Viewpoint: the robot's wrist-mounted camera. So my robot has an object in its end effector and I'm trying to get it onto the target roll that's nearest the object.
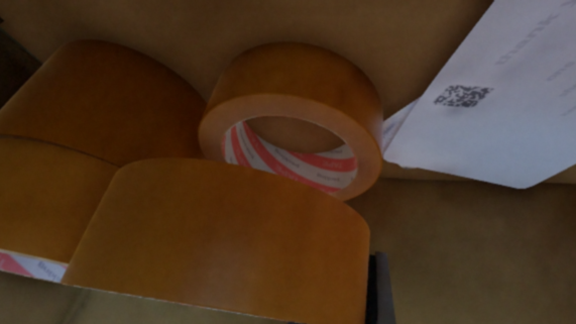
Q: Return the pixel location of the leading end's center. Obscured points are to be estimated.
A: (248, 221)
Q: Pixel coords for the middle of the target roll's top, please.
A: (289, 163)
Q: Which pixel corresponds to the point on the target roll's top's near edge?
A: (309, 97)
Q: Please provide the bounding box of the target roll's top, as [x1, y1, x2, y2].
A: [197, 93, 382, 205]
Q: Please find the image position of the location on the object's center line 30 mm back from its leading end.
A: (229, 295)
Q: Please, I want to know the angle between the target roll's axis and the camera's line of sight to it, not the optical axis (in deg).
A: 57°
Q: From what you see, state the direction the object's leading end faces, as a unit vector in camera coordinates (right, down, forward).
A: [0.15, -0.88, 0.44]
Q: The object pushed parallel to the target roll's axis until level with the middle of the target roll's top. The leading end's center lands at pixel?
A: (269, 140)
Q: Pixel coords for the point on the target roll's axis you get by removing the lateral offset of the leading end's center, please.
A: (274, 238)
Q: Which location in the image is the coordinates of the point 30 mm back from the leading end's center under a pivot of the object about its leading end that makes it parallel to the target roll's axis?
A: (229, 295)
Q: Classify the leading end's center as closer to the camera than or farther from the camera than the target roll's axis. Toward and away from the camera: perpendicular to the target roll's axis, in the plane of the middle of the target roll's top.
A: Closer
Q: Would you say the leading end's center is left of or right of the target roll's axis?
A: Left
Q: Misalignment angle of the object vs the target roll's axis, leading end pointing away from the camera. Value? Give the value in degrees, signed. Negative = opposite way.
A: -4
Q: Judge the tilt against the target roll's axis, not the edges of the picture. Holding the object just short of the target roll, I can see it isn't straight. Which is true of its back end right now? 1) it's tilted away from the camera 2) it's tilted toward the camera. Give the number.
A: 1
